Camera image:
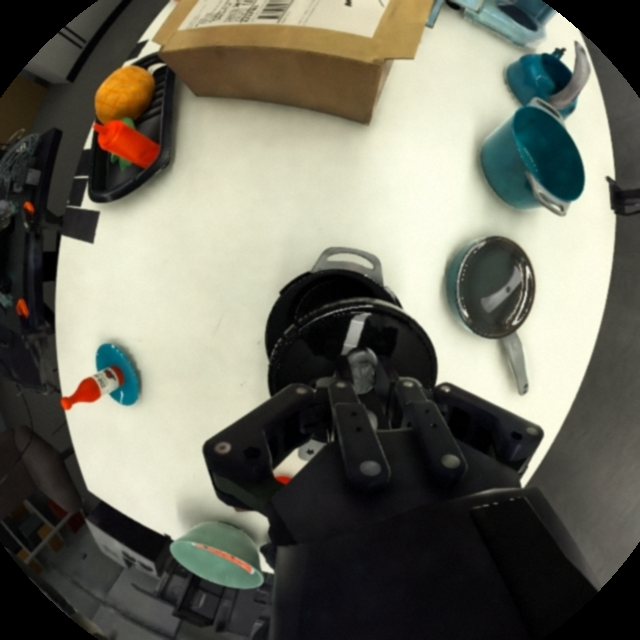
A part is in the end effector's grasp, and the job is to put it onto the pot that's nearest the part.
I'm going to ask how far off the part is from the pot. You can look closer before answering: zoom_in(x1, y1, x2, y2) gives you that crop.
zoom_in(150, 160, 500, 510)
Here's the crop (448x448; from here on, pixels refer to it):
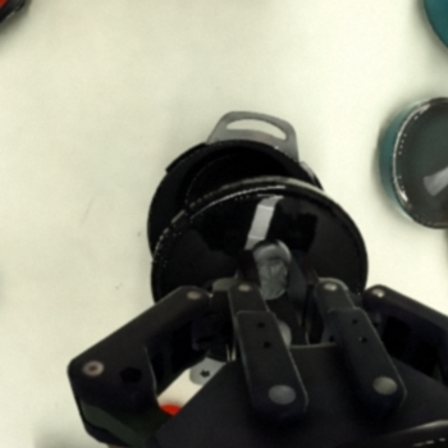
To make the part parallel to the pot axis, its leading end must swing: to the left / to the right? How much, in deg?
right, 0.5 deg
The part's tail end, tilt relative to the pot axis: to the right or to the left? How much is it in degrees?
right, 0.5 deg
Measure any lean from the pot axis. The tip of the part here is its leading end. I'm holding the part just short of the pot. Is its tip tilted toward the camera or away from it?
Toward the camera.
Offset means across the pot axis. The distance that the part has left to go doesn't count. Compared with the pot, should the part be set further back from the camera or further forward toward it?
Further forward
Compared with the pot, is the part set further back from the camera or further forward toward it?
Further back
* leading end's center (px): [260, 279]
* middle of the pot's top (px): [237, 233]
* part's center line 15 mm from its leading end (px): [263, 294]
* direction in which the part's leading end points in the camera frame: [0.01, -0.35, 0.94]
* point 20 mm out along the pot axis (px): [237, 242]
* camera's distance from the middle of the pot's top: 21.0 cm
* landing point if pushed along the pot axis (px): [258, 267]
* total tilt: 10.5 deg
